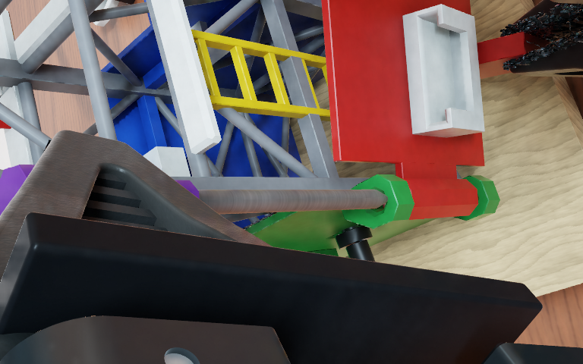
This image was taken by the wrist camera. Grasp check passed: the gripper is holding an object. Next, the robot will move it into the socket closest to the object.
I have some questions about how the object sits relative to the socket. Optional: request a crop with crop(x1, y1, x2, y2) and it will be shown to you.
crop(330, 150, 430, 250)
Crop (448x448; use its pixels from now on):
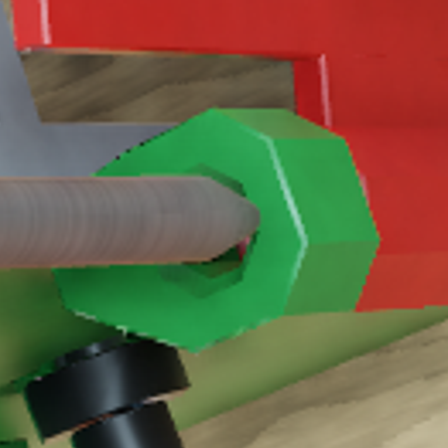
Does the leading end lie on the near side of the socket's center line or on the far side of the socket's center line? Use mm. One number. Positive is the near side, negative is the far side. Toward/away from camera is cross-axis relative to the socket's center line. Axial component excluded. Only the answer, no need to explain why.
+4.8
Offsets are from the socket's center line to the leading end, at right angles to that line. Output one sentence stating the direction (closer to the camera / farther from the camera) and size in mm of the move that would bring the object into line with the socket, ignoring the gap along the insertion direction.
Move it 4.8 mm farther from the camera.
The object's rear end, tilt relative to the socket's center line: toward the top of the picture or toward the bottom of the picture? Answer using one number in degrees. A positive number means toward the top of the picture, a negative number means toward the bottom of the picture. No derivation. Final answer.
+0.5
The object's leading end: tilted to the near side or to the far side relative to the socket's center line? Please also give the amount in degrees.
Near side, 0.8 degrees
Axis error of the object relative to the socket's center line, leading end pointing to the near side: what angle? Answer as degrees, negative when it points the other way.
+0.8
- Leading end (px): [249, 218]
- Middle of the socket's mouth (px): [201, 231]
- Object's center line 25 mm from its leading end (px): [25, 222]
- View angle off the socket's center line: 35.2 degrees
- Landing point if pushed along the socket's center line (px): [256, 217]
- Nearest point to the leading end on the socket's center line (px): [194, 231]
